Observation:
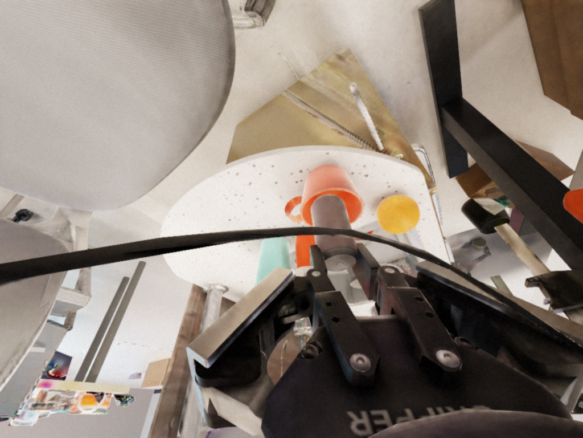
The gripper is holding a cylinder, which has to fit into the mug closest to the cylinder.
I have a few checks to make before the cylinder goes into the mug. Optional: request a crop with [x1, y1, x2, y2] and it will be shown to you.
[240, 110, 430, 300]
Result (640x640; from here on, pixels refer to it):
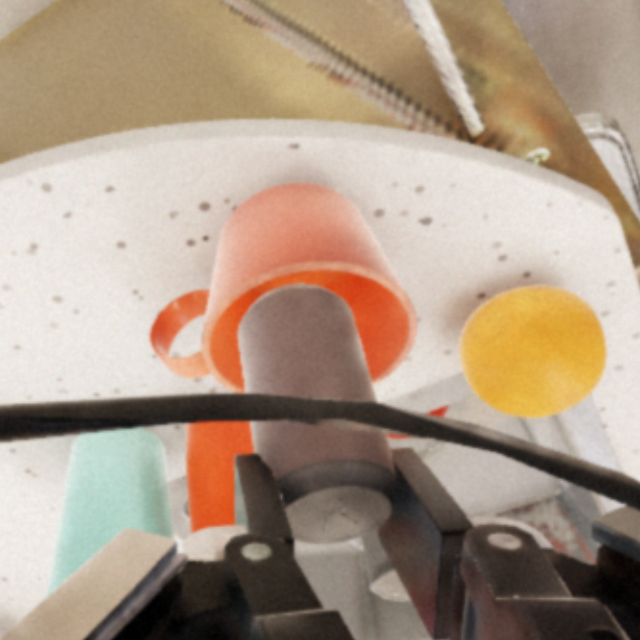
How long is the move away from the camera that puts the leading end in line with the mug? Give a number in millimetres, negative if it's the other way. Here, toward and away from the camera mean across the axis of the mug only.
24.2
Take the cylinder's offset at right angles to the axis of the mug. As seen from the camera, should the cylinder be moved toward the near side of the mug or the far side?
far
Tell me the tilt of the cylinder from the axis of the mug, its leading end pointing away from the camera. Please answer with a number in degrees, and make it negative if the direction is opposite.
-1
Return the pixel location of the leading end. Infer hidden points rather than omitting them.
(293, 317)
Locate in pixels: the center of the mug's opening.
(308, 342)
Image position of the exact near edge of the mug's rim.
(297, 271)
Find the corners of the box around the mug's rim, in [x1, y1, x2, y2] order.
[209, 269, 408, 401]
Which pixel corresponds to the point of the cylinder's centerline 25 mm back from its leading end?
(310, 399)
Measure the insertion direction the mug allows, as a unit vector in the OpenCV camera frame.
[-0.02, -0.76, 0.65]
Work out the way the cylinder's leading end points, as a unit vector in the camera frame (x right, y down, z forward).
[-0.05, -0.76, 0.65]
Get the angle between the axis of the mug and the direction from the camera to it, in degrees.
49
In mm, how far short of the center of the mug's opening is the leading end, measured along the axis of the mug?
12.8 mm
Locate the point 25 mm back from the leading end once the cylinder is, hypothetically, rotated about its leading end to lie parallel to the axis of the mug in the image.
(305, 399)
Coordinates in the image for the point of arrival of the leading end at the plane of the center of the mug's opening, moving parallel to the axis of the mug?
(287, 280)
